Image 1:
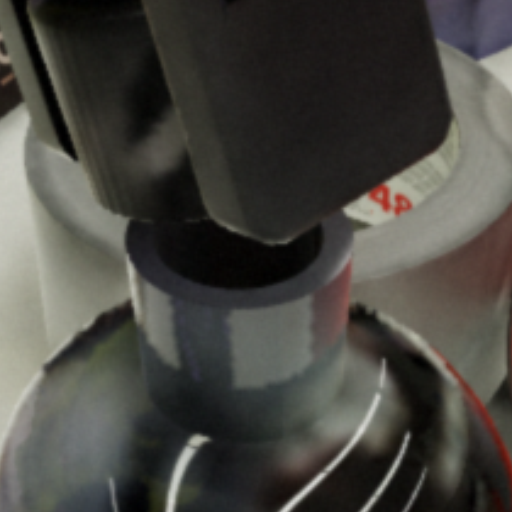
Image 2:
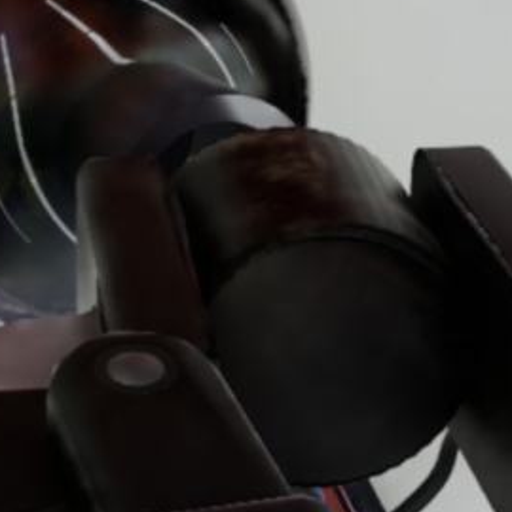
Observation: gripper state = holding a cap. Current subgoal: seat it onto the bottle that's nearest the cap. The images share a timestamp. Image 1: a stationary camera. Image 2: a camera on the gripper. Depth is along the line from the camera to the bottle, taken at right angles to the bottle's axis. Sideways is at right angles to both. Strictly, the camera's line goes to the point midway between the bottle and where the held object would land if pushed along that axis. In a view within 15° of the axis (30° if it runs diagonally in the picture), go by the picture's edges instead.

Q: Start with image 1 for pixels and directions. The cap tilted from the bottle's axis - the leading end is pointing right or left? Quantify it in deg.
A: 14° right

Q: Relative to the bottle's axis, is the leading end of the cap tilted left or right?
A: Right

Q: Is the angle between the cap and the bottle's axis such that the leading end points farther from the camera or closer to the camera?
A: Closer

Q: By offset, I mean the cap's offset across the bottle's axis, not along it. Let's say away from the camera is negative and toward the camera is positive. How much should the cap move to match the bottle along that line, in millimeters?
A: -1.5 mm

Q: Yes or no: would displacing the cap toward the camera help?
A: No

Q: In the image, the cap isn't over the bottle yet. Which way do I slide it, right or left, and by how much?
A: Right, 0.7 mm
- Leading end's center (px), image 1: (225, 148)
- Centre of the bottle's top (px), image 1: (236, 234)
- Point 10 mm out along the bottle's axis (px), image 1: (233, 151)
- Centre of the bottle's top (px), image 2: (216, 199)
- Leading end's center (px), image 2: (275, 251)
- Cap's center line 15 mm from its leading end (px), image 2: (310, 334)
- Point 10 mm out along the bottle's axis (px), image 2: (260, 233)
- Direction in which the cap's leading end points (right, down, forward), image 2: [-0.03, -0.35, 0.94]
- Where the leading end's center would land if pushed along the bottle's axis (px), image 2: (223, 212)
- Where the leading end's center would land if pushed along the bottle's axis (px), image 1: (230, 244)

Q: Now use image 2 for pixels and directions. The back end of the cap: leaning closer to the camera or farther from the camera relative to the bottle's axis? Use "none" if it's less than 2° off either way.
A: Closer

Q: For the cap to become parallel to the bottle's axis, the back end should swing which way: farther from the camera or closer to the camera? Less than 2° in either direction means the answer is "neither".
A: Farther
